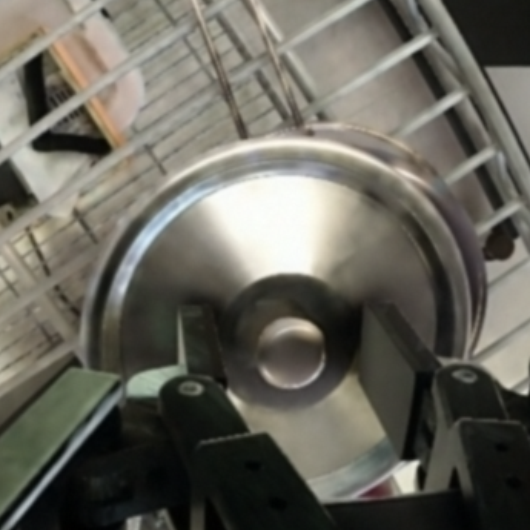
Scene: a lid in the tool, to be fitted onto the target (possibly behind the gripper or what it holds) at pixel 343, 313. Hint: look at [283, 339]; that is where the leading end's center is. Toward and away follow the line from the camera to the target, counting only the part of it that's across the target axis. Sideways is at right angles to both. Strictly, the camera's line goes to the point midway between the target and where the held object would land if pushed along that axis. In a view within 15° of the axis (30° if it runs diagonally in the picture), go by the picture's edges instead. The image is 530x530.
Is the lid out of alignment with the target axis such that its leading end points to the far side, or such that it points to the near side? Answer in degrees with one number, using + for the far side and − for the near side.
2

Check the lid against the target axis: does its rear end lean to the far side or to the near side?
near side

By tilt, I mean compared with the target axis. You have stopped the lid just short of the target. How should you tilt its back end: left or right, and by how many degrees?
Left, 3°

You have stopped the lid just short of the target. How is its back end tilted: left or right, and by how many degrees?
Right, 3°

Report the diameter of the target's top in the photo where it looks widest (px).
309 px

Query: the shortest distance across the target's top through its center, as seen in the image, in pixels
285 px

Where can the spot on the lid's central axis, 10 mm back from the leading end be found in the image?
[290, 352]

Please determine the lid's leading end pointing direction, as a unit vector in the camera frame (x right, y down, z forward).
[0.01, -0.27, 0.96]
